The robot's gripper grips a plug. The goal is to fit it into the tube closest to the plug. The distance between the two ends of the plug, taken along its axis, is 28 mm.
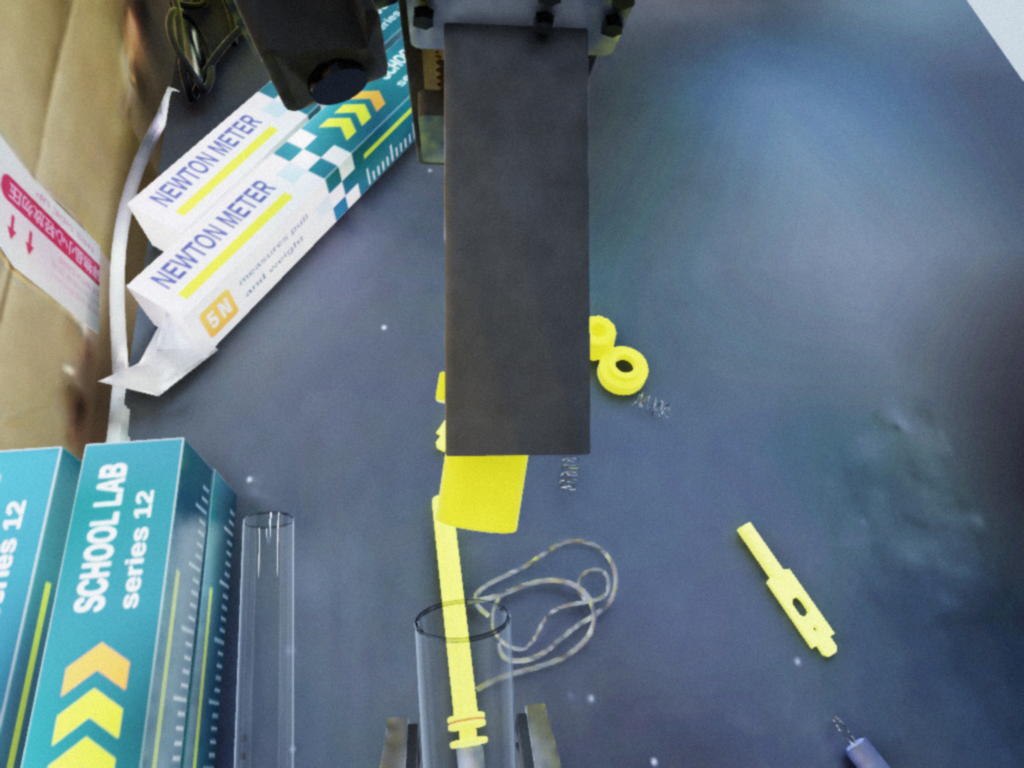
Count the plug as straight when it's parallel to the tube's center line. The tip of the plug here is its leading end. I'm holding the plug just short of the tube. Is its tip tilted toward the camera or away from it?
Toward the camera.
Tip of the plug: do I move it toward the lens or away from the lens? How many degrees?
Away from the lens, 9°
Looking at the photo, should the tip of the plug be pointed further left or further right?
It should be pointed further right.
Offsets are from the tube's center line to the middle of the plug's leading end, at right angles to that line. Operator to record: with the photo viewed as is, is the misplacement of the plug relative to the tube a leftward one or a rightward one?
Rightward
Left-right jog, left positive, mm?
3.5 mm
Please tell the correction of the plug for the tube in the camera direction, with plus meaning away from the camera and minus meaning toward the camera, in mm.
-1.1 mm
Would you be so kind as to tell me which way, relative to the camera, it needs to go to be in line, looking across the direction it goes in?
Toward the camera
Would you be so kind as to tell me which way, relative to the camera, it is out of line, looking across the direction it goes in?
Away from the camera
